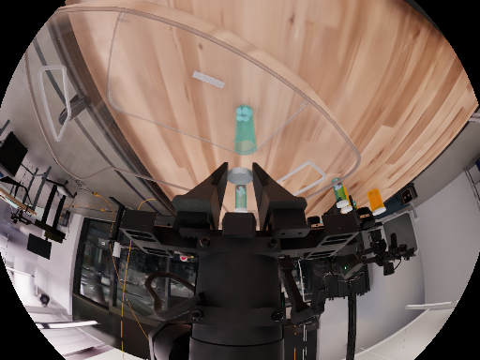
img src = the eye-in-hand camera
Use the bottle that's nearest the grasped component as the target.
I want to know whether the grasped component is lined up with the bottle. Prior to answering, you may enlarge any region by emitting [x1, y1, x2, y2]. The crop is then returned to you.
[190, 100, 290, 200]
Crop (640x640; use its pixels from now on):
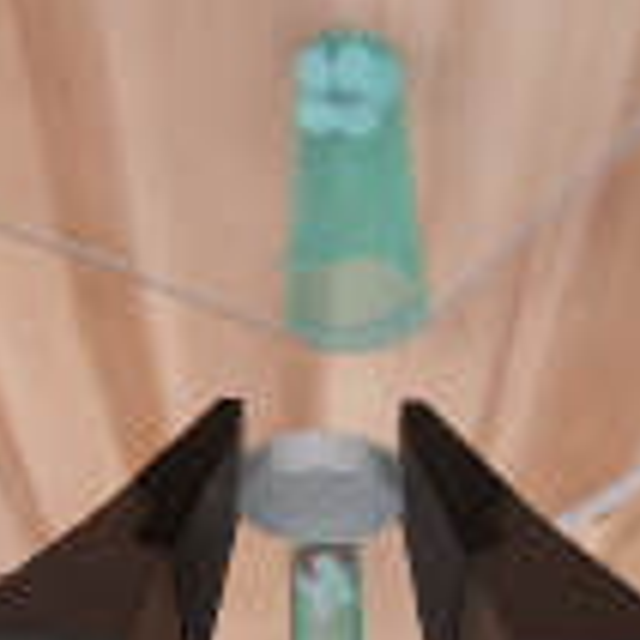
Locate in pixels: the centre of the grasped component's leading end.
(320, 472)
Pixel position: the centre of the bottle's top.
(354, 308)
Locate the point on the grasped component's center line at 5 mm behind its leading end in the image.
(320, 500)
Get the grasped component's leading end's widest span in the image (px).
167 px
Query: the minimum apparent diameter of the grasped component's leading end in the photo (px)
81 px
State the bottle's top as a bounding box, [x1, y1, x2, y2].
[279, 255, 429, 355]
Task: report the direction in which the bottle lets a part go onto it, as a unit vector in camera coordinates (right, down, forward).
[-0.01, -0.86, 0.52]
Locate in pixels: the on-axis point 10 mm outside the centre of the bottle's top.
(355, 359)
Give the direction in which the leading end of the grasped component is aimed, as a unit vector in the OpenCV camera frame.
[0.01, -0.89, 0.46]
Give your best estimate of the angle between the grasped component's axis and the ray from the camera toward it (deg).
60.8 degrees
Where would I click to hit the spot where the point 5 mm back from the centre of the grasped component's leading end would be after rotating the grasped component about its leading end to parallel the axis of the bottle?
(321, 498)
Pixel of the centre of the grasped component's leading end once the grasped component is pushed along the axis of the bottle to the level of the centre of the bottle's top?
(320, 389)
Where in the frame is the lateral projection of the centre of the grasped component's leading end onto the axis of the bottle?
(356, 394)
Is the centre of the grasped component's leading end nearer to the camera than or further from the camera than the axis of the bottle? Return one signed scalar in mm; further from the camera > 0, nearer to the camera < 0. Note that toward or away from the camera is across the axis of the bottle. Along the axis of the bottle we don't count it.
20
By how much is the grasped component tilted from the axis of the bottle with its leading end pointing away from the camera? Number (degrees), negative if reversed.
-4.0
